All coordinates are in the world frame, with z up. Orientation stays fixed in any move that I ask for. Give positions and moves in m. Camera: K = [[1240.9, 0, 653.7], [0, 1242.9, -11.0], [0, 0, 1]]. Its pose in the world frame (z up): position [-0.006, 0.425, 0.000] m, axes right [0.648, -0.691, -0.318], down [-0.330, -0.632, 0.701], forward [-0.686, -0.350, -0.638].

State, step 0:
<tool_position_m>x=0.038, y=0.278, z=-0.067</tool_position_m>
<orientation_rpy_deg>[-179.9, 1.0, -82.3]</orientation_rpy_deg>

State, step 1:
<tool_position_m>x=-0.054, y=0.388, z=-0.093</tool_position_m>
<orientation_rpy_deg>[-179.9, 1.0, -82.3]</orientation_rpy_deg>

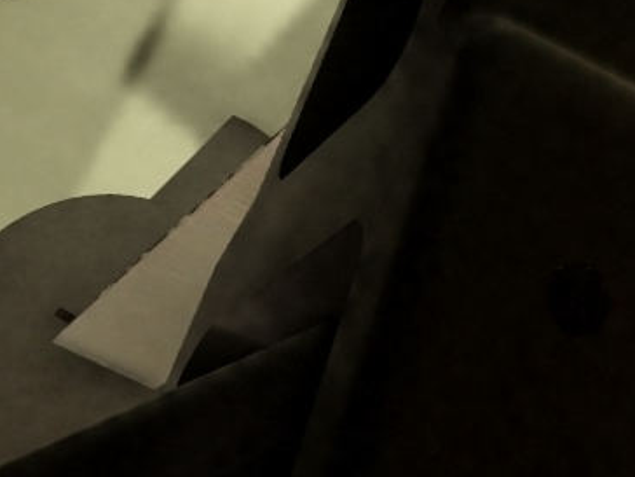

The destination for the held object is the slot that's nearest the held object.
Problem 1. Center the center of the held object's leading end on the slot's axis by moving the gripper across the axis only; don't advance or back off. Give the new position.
x=-0.054, y=0.390, z=-0.099
